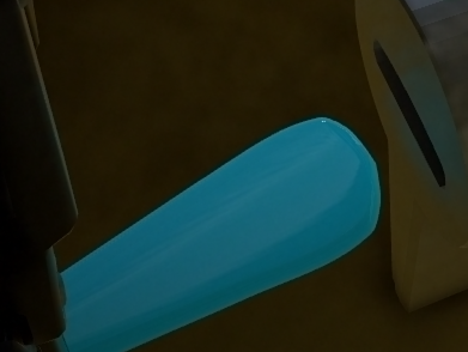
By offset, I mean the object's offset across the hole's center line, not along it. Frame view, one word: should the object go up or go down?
up

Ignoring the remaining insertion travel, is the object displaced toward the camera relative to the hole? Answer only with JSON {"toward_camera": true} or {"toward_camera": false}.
{"toward_camera": false}

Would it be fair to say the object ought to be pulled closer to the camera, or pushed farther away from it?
pulled

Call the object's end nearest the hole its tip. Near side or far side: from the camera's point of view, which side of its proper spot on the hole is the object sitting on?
Far side

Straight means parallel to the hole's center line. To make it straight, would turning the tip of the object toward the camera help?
No

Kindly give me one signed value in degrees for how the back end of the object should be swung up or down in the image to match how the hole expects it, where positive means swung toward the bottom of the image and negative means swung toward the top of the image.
-9°
